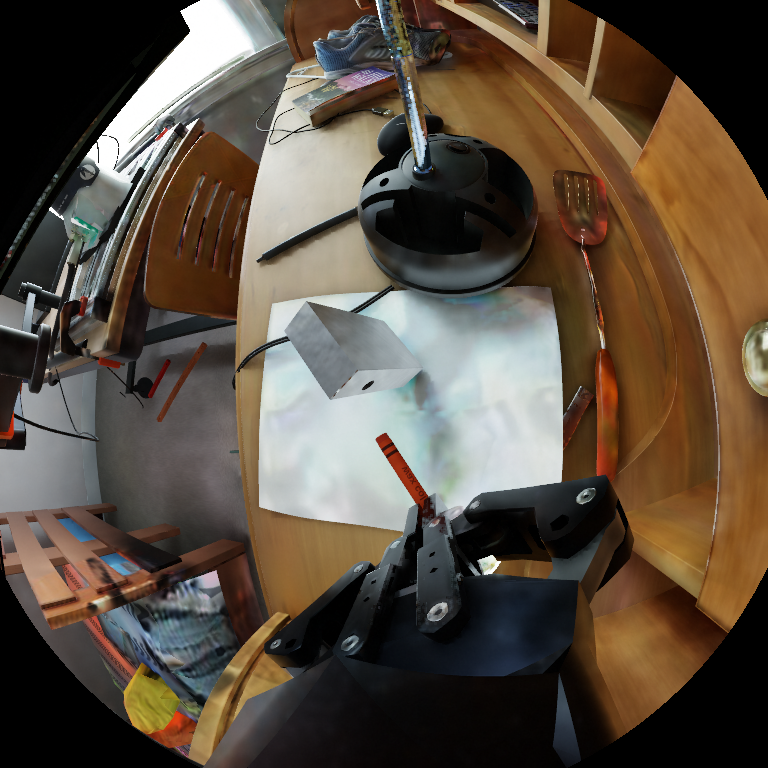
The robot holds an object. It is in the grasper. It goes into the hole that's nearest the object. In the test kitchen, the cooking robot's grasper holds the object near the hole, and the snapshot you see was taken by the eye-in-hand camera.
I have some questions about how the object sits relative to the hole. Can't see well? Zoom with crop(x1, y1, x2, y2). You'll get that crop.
crop(310, 370, 440, 500)
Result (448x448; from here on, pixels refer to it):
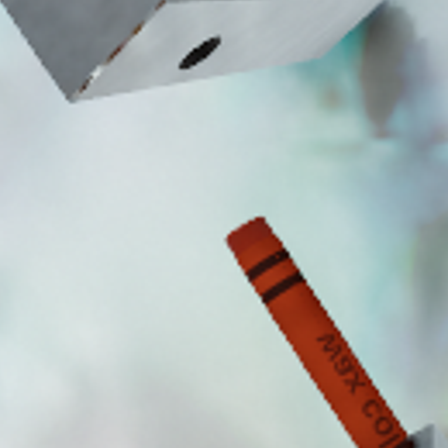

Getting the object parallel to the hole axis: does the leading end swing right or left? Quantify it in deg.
Left, 4°

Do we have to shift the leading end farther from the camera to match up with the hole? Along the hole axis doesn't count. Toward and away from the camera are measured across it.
Yes

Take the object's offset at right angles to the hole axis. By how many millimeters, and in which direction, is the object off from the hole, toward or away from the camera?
9.7 mm toward the camera
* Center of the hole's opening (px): (200, 53)
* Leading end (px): (243, 227)
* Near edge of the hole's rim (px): (196, 46)
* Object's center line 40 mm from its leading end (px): (376, 431)
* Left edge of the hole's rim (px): (179, 69)
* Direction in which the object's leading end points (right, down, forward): [-0.53, -0.79, 0.31]
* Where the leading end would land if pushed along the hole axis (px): (136, 81)
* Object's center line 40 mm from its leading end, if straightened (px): (390, 420)
